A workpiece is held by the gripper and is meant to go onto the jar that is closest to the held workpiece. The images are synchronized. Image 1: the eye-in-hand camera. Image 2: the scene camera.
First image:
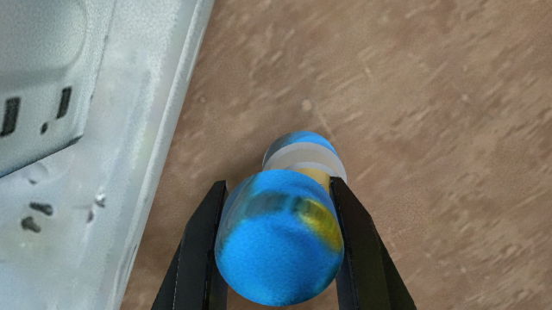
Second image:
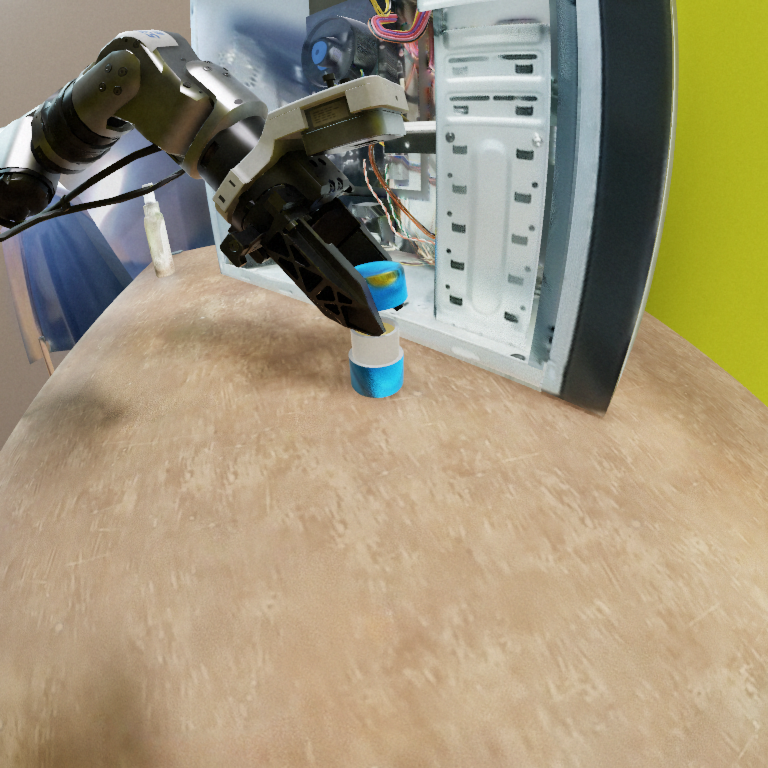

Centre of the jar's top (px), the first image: (307, 201)
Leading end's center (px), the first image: (278, 218)
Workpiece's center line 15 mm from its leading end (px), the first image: (279, 250)
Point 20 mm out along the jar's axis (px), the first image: (312, 229)
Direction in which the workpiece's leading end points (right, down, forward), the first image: [0.00, -0.38, 0.92]
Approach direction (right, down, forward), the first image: [0.00, -0.27, 0.96]
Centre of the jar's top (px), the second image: (374, 326)
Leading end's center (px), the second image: (378, 300)
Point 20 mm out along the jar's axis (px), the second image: (373, 293)
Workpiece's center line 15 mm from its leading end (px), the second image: (374, 275)
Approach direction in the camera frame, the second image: [0.03, 0.81, 0.58]
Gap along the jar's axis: 11.7 mm
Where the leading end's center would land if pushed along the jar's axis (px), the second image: (379, 319)
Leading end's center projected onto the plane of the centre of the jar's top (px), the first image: (278, 203)

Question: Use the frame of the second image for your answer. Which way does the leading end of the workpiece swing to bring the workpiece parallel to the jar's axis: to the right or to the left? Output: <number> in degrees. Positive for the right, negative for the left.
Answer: -7

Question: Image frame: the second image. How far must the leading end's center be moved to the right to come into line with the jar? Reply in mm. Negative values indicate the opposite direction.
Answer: -2.8

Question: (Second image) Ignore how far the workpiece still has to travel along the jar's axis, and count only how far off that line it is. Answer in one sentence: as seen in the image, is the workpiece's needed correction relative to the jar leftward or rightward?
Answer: Its needed correction is leftward.

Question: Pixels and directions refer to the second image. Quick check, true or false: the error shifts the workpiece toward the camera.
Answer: False
